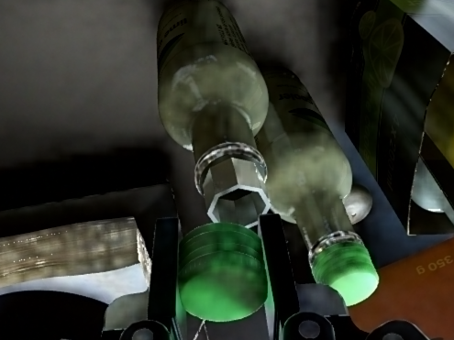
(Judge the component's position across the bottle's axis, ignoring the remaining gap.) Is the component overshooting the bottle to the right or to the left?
left
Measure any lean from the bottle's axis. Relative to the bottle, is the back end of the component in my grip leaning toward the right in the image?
No
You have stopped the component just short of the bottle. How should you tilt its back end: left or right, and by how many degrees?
Right, 5°
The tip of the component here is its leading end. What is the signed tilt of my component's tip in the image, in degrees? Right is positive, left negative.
5°
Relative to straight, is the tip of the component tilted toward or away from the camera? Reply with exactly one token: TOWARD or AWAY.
AWAY
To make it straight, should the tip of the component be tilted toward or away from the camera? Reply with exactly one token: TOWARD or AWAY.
TOWARD
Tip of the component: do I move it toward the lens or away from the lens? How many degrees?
Toward the lens, 2°
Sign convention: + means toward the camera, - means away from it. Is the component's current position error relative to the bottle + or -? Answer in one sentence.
The error is +.
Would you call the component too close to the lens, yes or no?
Yes
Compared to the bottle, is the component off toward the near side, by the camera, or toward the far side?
Toward the near side, 1.3 mm.
